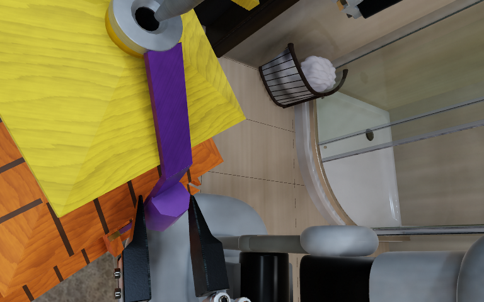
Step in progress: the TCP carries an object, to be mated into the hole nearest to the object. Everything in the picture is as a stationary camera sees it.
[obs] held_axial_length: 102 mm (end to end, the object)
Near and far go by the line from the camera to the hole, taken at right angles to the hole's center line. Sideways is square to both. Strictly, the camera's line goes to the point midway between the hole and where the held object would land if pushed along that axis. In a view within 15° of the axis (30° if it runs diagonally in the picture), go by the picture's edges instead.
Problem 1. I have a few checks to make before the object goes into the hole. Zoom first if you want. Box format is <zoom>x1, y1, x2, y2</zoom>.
<zoom>100, 0, 200, 100</zoom>
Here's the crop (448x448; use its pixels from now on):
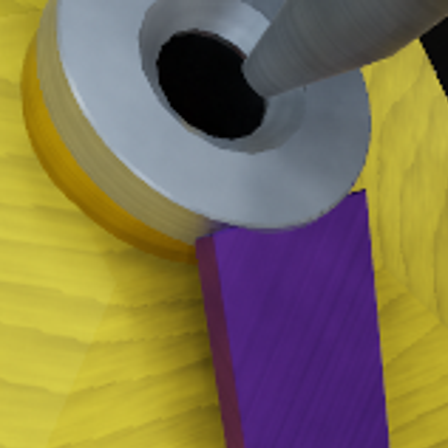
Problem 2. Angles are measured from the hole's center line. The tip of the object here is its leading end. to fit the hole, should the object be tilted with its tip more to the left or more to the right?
right
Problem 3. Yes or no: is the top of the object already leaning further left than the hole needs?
no
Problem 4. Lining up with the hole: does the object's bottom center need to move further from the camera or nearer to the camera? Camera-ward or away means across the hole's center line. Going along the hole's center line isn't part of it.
further
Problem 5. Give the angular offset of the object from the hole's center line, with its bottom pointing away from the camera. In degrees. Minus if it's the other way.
-22
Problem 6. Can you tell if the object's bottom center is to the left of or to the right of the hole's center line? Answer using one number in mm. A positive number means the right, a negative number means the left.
3
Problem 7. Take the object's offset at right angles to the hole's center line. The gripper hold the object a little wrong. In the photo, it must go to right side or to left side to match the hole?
Left side
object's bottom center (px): [257, 79]
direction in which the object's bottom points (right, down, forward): [-0.82, 0.37, 0.44]
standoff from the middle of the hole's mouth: 4 mm
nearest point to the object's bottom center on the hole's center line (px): [242, 49]
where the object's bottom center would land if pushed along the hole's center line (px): [239, 100]
